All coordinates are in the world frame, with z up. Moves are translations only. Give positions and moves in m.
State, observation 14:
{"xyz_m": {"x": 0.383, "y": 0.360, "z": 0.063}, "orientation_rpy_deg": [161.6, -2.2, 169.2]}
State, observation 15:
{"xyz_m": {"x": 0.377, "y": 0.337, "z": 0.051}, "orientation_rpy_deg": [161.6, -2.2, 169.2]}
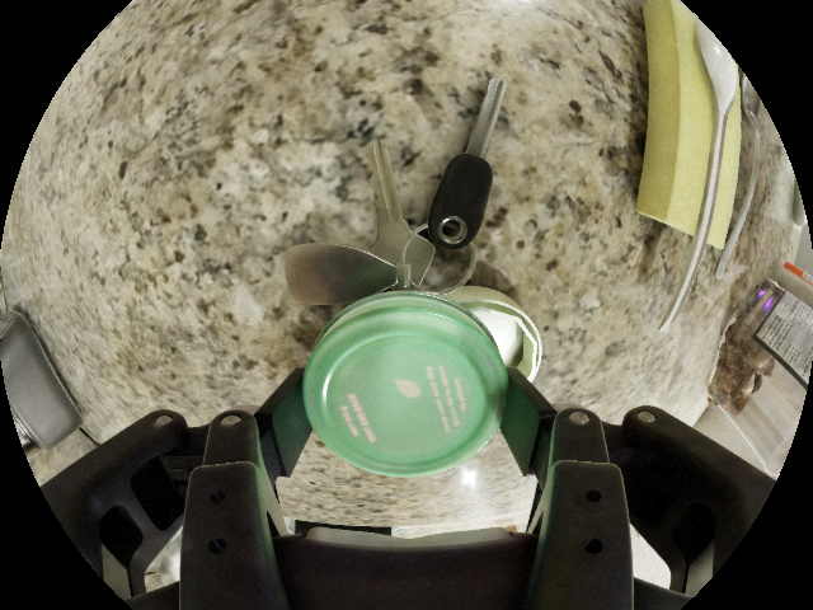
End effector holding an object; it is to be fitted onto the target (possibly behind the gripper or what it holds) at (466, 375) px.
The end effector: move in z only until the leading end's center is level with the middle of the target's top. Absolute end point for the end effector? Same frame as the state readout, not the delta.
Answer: {"x": 0.377, "y": 0.337, "z": 0.043}
